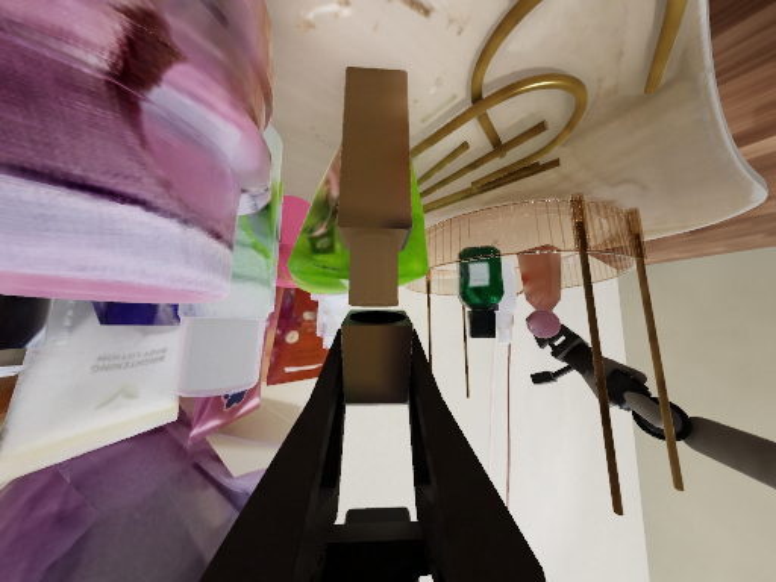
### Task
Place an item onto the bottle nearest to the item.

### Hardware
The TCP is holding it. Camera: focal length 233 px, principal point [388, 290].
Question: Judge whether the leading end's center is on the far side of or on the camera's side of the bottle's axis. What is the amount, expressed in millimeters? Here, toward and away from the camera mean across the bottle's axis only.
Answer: Hard to tell from this view: probably between 12 mm to the camera's side and 18 mm to the far side. I'd look again from closer, or from another side.
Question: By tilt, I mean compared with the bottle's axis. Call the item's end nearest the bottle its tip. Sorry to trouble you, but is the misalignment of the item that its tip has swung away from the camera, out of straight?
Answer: No
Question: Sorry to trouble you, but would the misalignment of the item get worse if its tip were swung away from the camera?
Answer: No
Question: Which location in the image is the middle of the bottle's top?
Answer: [374, 305]
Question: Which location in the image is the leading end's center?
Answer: [377, 316]
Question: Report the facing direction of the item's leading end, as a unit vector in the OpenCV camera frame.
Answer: [0.02, -0.99, -0.11]
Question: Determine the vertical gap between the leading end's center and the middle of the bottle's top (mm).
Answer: 5 mm
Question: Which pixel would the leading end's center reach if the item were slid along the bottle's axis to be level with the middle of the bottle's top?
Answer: [377, 304]
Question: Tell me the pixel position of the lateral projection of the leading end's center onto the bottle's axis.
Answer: [373, 316]
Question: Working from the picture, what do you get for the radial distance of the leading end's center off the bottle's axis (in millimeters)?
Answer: 4 mm
